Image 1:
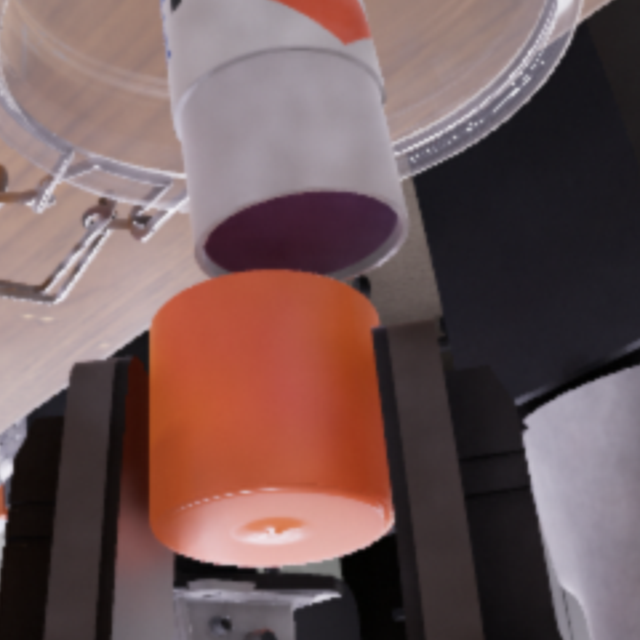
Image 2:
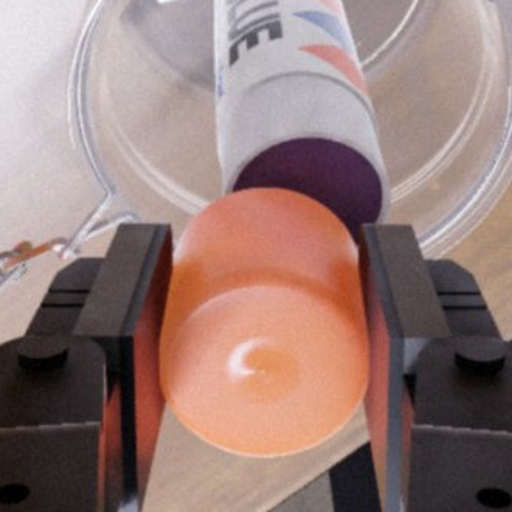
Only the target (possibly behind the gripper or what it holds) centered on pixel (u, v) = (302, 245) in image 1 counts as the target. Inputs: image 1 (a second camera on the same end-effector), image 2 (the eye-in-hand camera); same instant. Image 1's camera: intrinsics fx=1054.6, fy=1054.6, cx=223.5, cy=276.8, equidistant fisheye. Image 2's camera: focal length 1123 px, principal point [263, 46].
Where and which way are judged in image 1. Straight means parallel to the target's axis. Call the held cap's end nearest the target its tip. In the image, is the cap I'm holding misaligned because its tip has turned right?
Yes

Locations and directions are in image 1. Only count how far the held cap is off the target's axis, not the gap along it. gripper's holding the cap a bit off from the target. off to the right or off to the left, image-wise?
to the left

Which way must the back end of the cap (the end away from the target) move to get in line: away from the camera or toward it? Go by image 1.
Away from the camera

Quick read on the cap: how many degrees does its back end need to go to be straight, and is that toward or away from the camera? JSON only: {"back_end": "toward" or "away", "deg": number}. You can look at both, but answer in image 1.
{"back_end": "away", "deg": 7}

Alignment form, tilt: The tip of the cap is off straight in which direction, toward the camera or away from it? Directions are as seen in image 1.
The tip is off straight by 7° away from the camera.

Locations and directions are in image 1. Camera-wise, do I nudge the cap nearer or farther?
nearer

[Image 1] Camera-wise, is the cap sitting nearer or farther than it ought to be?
farther

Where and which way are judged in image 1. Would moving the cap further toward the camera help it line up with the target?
Yes
